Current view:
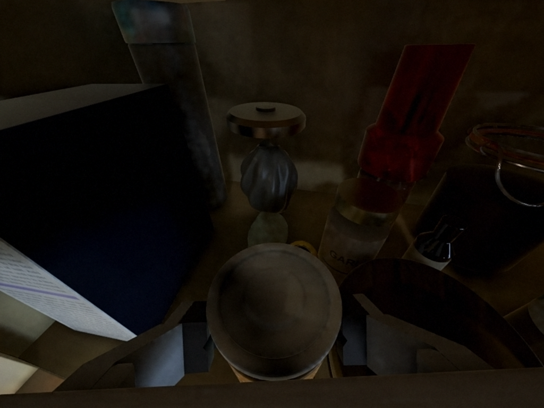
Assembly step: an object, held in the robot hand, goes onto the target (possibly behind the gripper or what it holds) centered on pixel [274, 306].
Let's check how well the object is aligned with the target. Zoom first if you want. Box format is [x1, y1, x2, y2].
[200, 138, 470, 408]
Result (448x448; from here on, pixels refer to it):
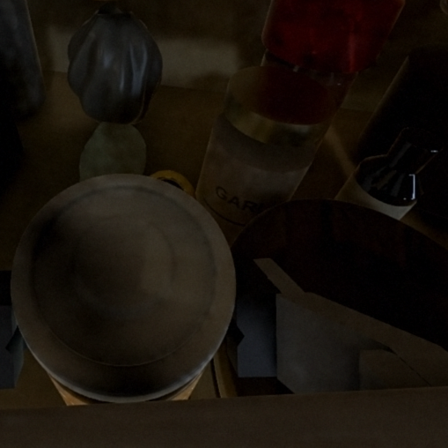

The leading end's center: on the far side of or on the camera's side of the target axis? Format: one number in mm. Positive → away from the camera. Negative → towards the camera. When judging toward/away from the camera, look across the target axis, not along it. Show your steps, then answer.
Leading end at [122, 264], target at [123, 279]
Gap along the axis ≈ 7.4 mm
Pushed straight on, it lands at [123, 278]
Its miss has a component of 0.8 px away from the camera
Scale that way ≈ 4.2 px/mm
Offset = 0.8 / 4.2 = 0.2 mm
Answer: 0.2

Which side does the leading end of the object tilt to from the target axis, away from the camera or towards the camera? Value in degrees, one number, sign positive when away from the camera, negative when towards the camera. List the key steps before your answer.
If it were straight, the object would be seen about 25° from end-on
It's seen about 29° from end-on
Its top leans 29 - 25 = 4° away from the camera, so its leading end points towards the camera
Answer: -4

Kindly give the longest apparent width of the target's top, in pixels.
216 px

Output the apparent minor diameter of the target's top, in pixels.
198 px

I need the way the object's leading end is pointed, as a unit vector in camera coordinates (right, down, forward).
[0.01, 0.81, 0.58]
